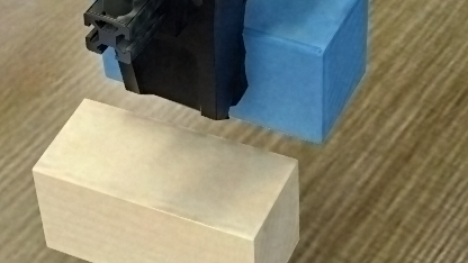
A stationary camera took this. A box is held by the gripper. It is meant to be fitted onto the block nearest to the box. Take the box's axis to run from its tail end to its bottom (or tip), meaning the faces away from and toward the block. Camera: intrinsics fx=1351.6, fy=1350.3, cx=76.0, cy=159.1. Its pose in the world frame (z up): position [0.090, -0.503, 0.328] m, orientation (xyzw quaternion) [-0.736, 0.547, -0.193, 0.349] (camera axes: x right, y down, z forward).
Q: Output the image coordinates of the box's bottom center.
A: (233, 75)
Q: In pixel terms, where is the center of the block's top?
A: (163, 163)
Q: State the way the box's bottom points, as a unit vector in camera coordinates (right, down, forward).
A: [0.11, 0.71, 0.69]
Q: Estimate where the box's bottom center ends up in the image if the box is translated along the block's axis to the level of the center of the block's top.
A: (234, 124)
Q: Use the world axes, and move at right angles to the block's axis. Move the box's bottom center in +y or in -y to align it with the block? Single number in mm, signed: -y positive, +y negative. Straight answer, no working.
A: -14
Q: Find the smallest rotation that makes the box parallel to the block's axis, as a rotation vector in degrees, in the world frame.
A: [0, 1, 0]
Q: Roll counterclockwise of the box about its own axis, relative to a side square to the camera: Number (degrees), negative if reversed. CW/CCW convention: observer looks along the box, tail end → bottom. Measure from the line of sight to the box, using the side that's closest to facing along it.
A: -28
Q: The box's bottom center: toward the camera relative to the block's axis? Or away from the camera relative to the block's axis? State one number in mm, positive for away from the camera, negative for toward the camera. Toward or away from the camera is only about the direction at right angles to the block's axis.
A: 13
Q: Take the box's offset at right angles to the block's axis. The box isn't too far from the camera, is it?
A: Yes, it is.
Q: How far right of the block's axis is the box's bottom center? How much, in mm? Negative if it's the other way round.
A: 19
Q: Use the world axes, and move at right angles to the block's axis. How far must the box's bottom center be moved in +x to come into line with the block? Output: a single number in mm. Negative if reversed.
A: -18
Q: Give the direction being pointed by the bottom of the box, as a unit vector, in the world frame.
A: [0.02, -0.01, -1.00]
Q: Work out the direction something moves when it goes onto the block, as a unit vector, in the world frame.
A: [0.00, 0.00, -1.00]
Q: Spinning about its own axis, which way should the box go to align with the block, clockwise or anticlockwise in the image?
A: It should go anticlockwise.
